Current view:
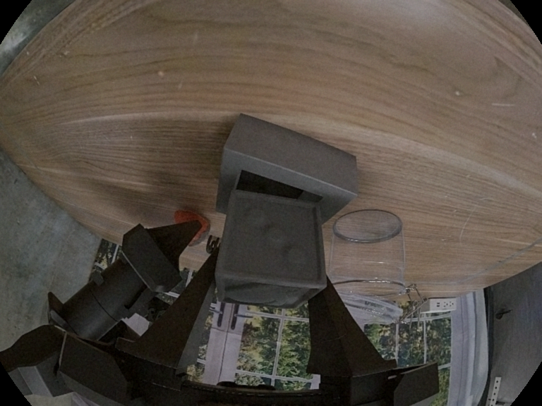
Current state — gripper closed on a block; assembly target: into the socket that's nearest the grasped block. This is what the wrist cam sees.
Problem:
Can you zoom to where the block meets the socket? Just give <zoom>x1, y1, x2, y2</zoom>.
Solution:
<zoom>150, 140, 360, 350</zoom>
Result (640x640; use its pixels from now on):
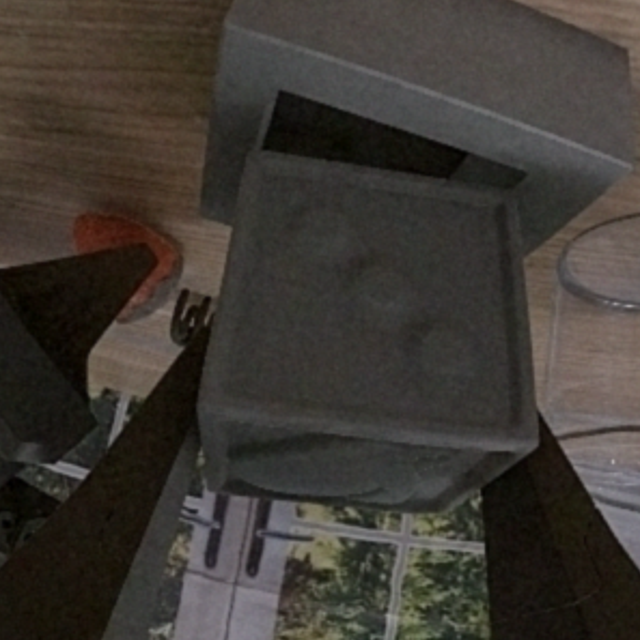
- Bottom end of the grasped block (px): [361, 245]
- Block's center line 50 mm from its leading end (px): [349, 457]
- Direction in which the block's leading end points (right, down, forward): [0.04, -0.76, 0.65]

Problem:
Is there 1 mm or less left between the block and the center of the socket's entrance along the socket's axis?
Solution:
No
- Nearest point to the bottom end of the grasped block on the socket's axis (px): [356, 239]

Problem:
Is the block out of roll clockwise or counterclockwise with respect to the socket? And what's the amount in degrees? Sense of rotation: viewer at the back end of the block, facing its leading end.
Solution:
Counterclockwise, 6°

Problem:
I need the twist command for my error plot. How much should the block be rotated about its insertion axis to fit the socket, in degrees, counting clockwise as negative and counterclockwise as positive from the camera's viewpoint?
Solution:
-6°

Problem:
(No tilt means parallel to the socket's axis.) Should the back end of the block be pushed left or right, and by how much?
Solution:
Left, 7°

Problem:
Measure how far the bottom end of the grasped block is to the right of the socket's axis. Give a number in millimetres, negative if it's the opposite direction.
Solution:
+1.4

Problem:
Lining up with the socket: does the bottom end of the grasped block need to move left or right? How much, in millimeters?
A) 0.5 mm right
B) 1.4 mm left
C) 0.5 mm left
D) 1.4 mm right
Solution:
B

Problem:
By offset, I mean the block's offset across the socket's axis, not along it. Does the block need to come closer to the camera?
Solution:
Yes.

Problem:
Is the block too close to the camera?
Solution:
No.

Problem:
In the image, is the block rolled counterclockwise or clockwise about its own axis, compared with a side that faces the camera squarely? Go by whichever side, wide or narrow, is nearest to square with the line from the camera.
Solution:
Clockwise

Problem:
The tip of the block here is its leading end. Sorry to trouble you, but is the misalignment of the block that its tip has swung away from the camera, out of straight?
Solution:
Yes

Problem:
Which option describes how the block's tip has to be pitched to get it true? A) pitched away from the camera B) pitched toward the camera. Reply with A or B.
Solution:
B
